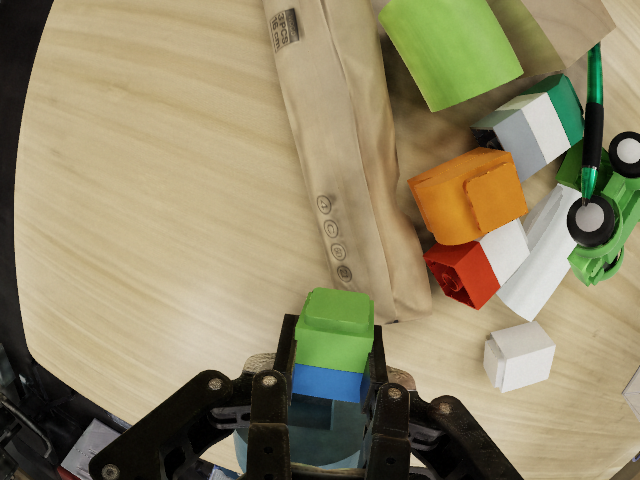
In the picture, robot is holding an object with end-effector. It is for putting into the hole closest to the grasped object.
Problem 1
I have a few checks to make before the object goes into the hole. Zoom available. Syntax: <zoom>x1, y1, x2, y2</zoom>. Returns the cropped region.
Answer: <zoom>240, 290, 420, 470</zoom>
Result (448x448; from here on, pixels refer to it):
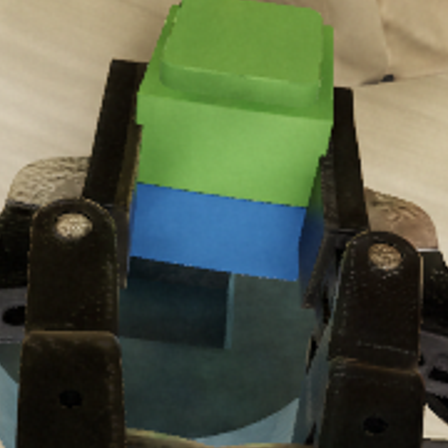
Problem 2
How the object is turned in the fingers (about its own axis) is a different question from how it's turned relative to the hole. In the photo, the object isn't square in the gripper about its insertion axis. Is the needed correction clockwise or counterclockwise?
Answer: Counterclockwise
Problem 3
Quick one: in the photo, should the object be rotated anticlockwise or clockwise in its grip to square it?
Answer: It should be rotated anticlockwise in its grip.
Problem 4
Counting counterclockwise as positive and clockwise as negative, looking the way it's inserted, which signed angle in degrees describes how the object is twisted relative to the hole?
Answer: -5°
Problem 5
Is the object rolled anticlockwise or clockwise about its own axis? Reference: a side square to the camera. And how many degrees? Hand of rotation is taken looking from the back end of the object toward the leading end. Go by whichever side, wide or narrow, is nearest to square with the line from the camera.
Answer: 2 degrees clockwise
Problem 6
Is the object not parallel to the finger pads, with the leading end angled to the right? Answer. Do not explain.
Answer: yes
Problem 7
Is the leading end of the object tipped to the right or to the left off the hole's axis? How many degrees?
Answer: 1 degree right
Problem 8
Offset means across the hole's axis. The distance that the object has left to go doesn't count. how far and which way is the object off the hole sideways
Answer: 11.2 mm right
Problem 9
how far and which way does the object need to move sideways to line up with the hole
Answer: 11.2 mm left
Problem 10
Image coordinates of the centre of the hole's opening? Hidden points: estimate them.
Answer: (160, 284)
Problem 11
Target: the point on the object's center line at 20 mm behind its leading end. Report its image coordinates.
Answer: (233, 138)
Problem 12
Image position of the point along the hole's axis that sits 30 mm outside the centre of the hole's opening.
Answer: (170, 185)
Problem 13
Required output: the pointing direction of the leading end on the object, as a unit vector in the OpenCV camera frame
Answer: [-0.08, 0.94, 0.33]
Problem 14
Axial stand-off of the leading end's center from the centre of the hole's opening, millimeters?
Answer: 23.2 mm
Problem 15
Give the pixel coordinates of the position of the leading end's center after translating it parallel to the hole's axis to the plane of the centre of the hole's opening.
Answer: (211, 288)
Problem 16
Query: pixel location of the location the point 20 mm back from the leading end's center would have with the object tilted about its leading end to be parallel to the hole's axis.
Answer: (234, 138)
